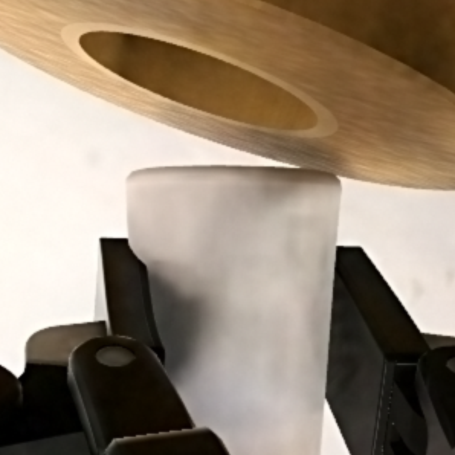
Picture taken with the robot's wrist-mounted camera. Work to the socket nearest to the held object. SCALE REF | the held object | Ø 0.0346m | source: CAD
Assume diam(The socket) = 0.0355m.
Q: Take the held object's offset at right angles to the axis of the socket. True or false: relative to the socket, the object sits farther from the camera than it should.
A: True

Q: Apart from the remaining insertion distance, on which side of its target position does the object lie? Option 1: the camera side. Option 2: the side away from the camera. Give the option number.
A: 2

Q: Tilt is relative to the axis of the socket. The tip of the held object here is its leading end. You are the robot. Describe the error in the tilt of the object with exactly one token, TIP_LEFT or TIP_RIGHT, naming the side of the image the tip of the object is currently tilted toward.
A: TIP_LEFT

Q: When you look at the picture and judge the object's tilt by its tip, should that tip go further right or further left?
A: The tip should go further right.

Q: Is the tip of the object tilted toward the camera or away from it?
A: toward

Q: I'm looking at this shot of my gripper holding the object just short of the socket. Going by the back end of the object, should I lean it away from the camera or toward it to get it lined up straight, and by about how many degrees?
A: Toward the camera, 4°

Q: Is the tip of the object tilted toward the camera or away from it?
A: toward

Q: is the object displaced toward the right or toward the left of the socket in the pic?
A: toward the right

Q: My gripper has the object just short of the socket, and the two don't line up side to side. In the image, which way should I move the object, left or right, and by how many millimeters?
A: Left, 10 mm
